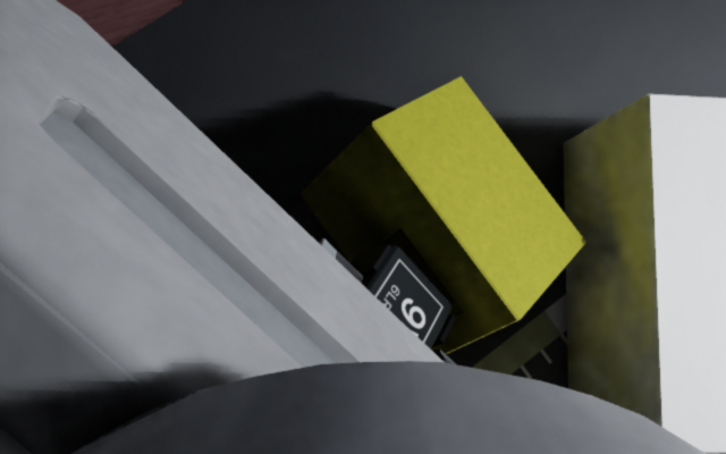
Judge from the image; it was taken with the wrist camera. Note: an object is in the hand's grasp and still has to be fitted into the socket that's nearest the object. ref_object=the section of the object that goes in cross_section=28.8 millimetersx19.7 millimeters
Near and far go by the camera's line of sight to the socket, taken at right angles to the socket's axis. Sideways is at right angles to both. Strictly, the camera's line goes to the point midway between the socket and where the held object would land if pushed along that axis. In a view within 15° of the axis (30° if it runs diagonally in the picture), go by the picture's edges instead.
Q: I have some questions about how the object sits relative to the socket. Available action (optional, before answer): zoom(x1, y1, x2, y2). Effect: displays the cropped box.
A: zoom(340, 190, 550, 400)
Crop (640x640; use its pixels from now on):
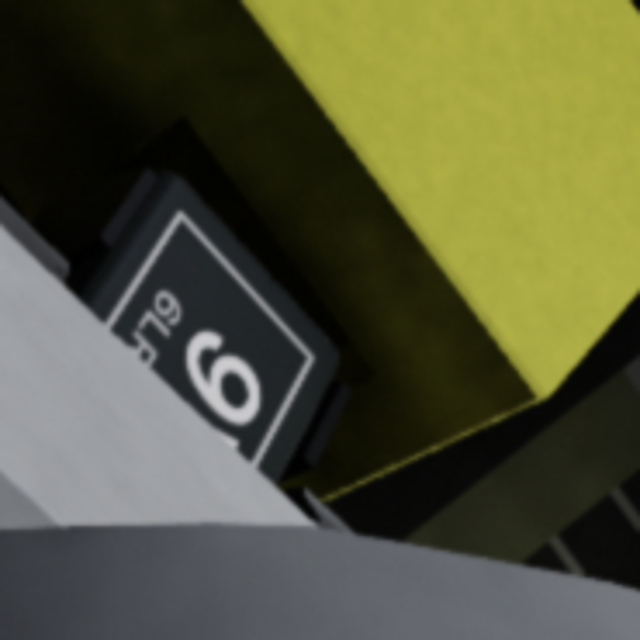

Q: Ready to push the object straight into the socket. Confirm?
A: Not yet. Swing the object's rear end 13.4 deg toward the top of the picture, pivoting on its leading end. Twist it 5.4 deg anticlockwise, as seen from its rear end. Move the object 1.1 mm toward the bottom of the picture and 3.0 mm away from the viewer. Then guide it straight in.

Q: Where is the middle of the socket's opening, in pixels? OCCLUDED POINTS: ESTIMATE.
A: (212, 286)

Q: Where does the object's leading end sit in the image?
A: (198, 283)

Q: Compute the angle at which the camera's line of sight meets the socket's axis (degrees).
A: 46.0 deg

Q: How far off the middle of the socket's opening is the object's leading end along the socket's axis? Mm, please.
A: 4.1 mm

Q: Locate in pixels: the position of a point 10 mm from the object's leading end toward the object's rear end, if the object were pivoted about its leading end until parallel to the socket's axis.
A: (138, 334)

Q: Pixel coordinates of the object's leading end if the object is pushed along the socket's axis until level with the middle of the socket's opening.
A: (221, 264)
